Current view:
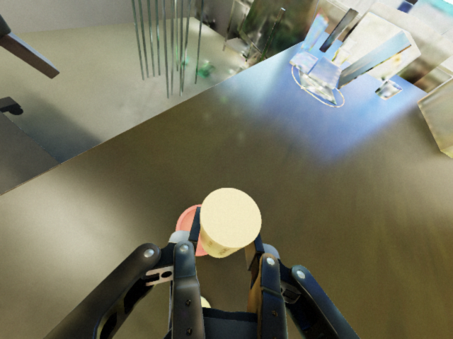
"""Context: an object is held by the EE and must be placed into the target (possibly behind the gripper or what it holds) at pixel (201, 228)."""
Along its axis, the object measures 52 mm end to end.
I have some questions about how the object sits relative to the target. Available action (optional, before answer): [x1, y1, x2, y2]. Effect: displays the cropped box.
[150, 180, 260, 290]
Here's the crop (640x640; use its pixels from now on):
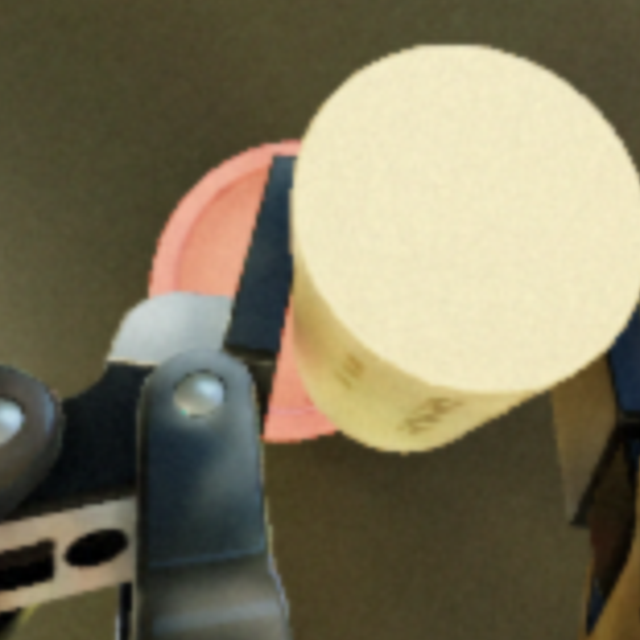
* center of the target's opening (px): (299, 278)
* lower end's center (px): (402, 327)
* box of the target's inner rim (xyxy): [174, 161, 414, 411]
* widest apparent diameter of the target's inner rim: 253 px
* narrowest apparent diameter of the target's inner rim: 237 px
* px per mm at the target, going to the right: 5.2
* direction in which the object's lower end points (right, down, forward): [-0.22, 0.64, 0.73]

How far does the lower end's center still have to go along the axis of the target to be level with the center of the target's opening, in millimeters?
Unclear when looking along the axis: probably 17 to 36 mm. A side view would help.
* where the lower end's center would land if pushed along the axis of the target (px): (375, 342)
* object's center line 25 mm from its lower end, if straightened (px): (443, 304)
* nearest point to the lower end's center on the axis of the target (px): (317, 255)

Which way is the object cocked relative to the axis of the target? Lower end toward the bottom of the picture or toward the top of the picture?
down

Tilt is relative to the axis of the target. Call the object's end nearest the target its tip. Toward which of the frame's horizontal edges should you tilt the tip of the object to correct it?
Toward the top edge

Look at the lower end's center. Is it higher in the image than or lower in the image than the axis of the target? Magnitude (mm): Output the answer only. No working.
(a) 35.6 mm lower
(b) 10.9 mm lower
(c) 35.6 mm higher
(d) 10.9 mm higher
b

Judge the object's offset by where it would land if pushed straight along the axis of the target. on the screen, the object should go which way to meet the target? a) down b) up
b

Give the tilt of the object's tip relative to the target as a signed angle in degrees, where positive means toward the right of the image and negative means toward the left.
+4°

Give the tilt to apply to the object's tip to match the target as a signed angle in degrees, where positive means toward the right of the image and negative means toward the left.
-4°

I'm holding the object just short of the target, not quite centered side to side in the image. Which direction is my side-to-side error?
Rightward.

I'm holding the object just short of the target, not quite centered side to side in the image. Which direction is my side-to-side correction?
Leftward.
